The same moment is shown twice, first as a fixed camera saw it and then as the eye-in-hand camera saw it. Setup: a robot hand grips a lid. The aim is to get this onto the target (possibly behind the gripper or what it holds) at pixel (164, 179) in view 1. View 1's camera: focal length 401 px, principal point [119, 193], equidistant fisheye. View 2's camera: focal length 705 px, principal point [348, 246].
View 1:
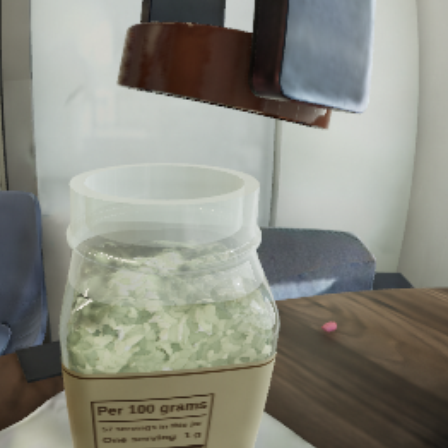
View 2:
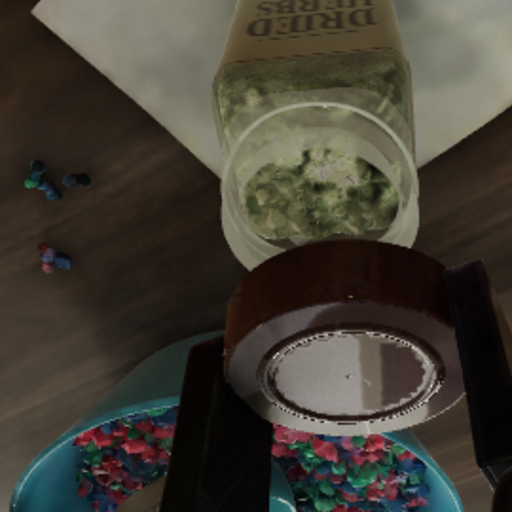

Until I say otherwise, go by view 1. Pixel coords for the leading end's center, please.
[222, 106]

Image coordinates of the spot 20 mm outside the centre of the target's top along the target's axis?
[164, 77]

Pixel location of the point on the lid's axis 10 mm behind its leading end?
[231, 59]

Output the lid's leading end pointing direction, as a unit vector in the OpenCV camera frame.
[-0.16, 0.95, 0.25]

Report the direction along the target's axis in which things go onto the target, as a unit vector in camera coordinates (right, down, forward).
[0.02, 0.97, 0.24]

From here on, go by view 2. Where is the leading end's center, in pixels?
[349, 320]

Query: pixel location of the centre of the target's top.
[320, 222]

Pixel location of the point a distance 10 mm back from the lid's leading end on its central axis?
[350, 366]

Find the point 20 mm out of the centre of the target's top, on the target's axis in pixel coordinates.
[319, 289]

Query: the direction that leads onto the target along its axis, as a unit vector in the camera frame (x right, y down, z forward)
[-0.03, -0.60, 0.80]

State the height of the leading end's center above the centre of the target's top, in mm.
14.2 mm

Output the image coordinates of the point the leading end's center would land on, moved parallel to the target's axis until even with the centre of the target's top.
[347, 271]

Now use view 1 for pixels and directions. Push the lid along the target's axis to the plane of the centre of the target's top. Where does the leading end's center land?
[221, 174]

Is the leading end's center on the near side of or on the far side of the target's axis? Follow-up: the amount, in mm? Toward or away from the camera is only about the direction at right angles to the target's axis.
Far side, 6.5 mm

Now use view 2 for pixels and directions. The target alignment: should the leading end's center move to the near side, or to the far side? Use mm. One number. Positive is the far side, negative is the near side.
-12.4
